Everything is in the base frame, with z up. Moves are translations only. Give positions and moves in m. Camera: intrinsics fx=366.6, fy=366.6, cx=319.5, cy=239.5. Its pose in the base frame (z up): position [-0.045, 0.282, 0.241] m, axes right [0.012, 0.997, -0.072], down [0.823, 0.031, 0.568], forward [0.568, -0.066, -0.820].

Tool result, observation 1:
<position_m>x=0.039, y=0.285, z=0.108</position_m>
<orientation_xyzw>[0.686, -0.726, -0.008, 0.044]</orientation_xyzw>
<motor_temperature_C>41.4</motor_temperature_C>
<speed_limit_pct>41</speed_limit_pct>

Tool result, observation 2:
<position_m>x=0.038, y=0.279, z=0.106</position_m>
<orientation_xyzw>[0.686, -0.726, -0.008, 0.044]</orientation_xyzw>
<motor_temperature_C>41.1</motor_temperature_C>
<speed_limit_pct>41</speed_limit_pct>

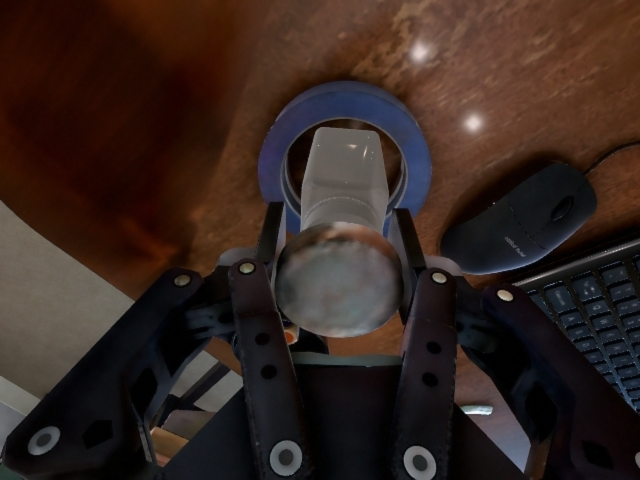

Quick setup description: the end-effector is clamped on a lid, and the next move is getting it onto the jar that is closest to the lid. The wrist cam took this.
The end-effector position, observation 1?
x=0.039, y=0.285, z=0.108
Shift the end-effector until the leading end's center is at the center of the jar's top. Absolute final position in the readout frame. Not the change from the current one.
x=0.049, y=0.279, z=0.074
